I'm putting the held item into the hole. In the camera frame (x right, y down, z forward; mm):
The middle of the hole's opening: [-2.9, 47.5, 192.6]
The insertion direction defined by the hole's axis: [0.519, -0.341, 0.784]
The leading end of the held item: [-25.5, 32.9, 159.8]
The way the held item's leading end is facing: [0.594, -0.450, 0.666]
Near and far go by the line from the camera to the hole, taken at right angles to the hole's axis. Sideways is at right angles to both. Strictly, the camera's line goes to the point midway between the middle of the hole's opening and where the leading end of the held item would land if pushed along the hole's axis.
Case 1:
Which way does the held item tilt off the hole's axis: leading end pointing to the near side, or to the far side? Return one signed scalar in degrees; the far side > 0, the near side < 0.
-10
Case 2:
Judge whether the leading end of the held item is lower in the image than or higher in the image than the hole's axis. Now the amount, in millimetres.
higher, 22 mm
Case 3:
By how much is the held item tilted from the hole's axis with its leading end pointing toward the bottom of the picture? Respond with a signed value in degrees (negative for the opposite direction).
-1
